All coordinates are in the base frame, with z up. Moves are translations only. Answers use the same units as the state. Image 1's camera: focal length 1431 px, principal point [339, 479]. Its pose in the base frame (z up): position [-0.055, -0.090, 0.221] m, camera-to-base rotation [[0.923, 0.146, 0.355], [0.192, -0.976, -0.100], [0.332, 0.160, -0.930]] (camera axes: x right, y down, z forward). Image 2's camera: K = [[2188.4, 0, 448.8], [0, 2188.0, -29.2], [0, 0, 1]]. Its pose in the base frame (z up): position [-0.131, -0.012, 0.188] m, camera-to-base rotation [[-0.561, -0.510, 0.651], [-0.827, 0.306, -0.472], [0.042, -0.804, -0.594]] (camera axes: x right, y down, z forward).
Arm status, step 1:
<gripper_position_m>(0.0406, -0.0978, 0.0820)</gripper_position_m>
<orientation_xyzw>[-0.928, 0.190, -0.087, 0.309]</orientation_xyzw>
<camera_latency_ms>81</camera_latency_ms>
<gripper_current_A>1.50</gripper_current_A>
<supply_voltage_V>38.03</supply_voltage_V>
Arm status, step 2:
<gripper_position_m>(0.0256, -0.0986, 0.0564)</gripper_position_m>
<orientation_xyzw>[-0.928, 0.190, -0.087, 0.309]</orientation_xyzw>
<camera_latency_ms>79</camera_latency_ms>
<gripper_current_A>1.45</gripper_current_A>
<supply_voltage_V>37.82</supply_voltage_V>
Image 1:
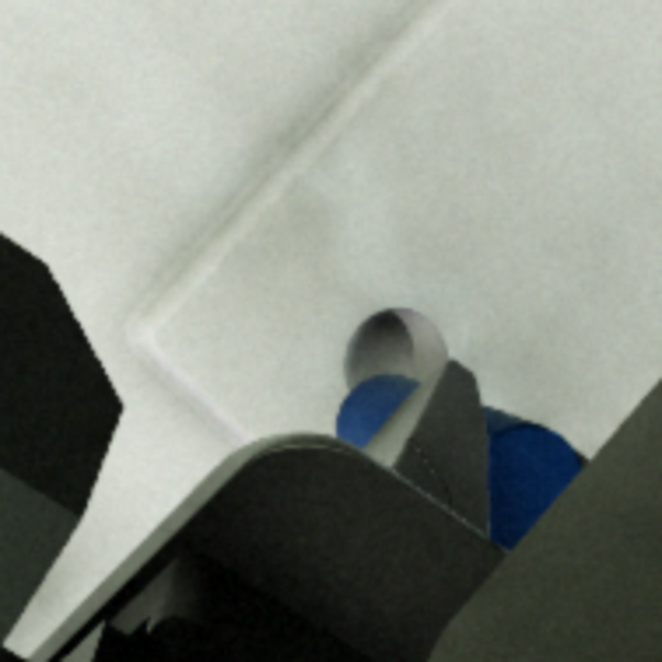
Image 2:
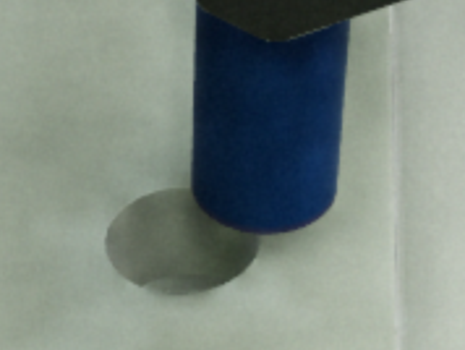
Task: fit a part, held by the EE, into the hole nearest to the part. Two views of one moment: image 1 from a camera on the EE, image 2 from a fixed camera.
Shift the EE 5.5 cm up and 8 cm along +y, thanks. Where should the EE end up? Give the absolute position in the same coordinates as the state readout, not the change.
(0.0256, -0.0186, 0.1114)
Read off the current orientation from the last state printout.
[-0.928, 0.190, -0.087, 0.309]
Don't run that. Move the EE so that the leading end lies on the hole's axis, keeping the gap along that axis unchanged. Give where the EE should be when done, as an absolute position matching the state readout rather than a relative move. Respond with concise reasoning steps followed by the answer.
Now at (0.0256, -0.0986, 0.0564)
Move by (0.0017, 0.0094, 0.0000)
x: 0.0256 + 0.0017 = 0.0273
y: -0.0986 + 0.0094 = -0.0892
z: 0.0564 + 0.0000 = 0.0564
Final answer: (0.0273, -0.0892, 0.0564)
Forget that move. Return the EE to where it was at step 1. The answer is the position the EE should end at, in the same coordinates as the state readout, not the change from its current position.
(0.0406, -0.0978, 0.0820)
